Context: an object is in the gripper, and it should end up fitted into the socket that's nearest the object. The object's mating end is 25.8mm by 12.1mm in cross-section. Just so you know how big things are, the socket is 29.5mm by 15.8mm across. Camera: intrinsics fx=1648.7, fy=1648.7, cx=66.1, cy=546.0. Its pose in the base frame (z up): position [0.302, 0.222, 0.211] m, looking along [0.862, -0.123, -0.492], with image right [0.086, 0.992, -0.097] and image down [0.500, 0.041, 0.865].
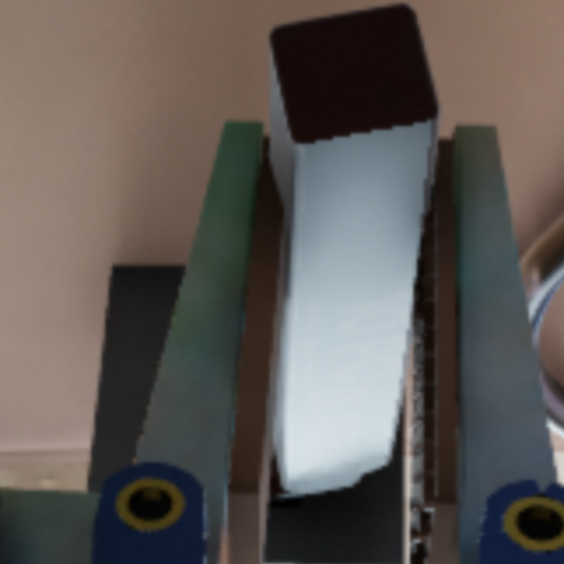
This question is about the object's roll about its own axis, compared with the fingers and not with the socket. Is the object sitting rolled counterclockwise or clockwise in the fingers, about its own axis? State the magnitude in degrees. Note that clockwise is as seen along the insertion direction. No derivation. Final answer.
counterclockwise, 15°
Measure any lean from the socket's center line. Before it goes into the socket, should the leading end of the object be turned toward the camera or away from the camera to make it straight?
toward
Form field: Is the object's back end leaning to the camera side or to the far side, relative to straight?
The back end leans 17° to the camera side.
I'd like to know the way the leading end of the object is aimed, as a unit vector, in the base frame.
[0.96, 0.02, -0.29]
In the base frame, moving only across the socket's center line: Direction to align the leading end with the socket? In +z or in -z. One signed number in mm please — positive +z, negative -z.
-0.4
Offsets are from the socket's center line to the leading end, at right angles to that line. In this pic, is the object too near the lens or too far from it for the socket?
Too near
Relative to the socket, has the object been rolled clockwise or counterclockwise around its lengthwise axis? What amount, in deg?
counterclockwise, 13°
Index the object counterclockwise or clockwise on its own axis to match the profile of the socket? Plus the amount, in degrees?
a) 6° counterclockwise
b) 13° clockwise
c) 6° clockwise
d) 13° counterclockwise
b
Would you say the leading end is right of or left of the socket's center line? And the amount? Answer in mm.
right, 15.3 mm
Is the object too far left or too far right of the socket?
right
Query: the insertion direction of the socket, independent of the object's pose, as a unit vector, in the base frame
[1.00, 0.04, 0.00]
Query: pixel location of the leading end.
(308, 462)
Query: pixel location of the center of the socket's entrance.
(219, 469)
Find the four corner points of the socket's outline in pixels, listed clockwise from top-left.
(138, 430), (305, 432), (302, 509), (131, 505)
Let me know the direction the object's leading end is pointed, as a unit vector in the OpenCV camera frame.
[0.13, 0.23, 0.96]
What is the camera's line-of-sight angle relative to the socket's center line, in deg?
33°
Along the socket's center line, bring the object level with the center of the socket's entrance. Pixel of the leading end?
(308, 472)
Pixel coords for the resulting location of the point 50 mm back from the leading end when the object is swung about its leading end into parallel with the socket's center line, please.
(307, 275)
